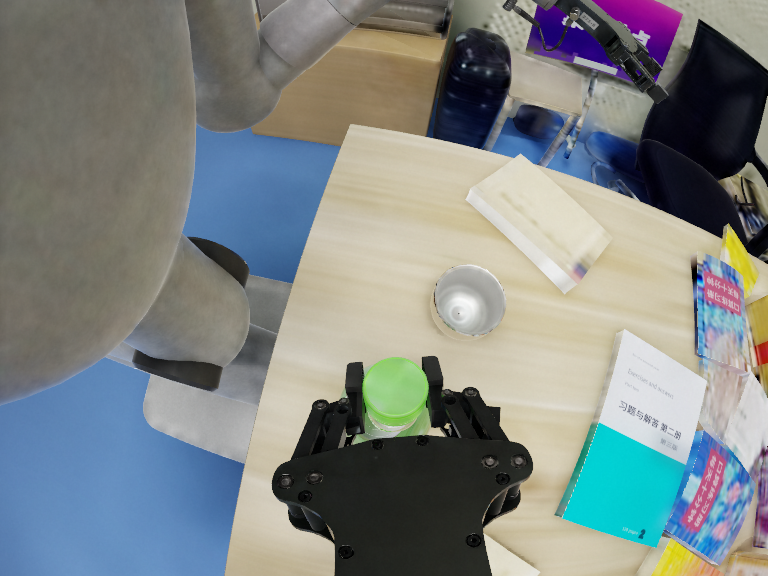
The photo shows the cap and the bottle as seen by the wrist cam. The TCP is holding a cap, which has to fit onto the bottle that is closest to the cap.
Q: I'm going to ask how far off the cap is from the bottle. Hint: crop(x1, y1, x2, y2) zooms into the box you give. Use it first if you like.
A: crop(330, 350, 460, 480)
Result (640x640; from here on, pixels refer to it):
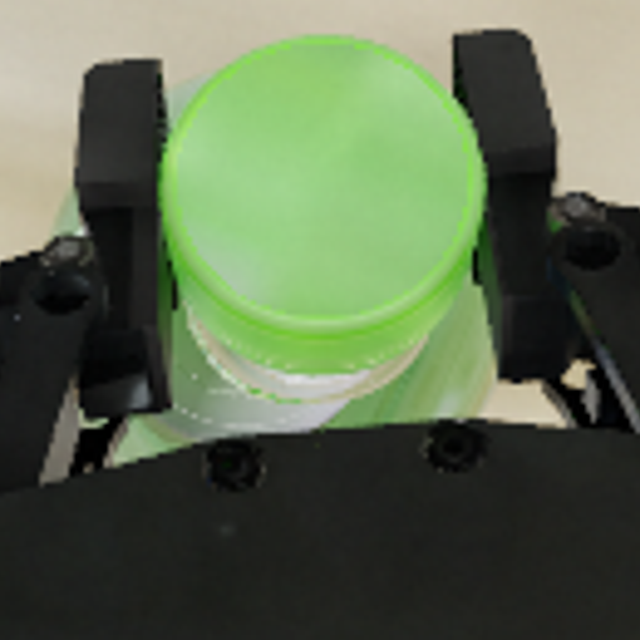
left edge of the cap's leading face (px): (168, 234)
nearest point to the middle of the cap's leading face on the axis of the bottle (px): (327, 280)
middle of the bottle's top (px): (321, 283)
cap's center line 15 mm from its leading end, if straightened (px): (334, 219)

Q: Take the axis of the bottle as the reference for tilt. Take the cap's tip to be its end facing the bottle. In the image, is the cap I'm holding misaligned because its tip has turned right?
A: Yes

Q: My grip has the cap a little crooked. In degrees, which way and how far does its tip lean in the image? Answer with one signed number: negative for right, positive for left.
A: -5°
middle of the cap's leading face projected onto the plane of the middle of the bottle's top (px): (314, 235)

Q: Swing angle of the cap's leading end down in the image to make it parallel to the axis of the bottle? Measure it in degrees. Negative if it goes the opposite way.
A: -13

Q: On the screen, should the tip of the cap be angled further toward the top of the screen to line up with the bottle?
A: Yes
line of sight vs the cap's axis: 16°
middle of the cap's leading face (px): (320, 230)

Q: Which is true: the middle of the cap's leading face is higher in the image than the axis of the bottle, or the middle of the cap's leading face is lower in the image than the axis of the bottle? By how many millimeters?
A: higher, 5.0 mm

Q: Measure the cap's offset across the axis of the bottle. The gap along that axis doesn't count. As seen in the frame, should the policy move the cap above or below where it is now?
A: Below
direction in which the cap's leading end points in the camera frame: [0.05, 0.56, 0.83]
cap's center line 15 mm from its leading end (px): (318, 184)
